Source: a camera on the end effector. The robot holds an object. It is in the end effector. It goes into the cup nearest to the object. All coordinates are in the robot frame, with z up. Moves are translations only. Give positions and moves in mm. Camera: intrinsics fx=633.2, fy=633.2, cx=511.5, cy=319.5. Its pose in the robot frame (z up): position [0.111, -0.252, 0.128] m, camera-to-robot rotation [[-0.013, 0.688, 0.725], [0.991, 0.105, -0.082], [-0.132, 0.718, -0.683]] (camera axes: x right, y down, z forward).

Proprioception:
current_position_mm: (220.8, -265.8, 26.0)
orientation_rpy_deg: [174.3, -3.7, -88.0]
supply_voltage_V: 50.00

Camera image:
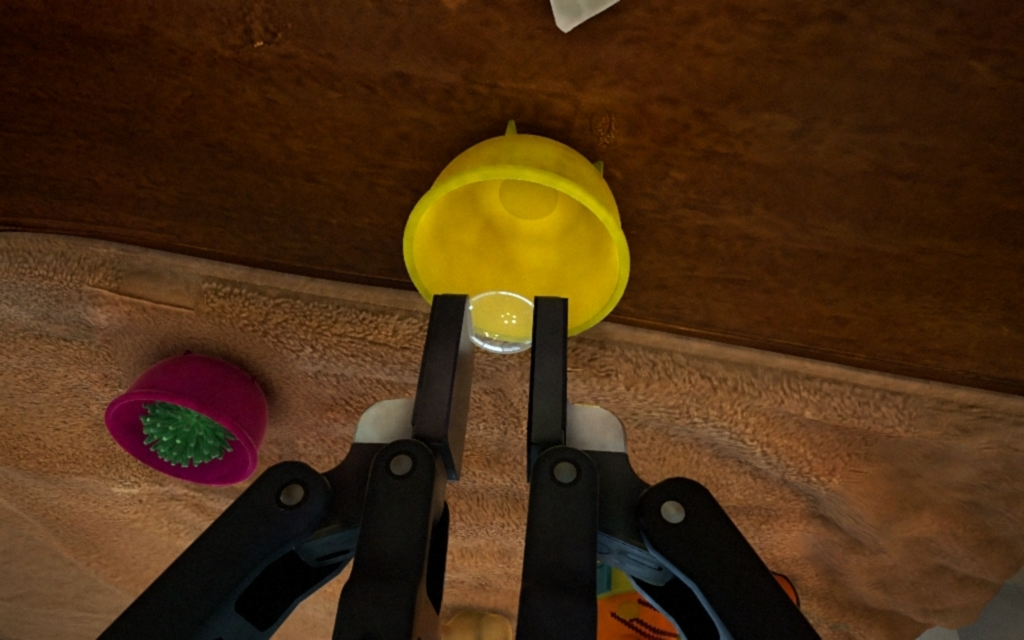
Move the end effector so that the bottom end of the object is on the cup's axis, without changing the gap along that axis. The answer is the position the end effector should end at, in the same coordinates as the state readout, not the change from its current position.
(225.7, -266.0, 26.0)
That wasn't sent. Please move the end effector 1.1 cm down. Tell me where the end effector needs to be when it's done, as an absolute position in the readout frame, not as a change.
(220.8, -265.8, 15.0)
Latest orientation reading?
[174.3, -3.7, -88.0]
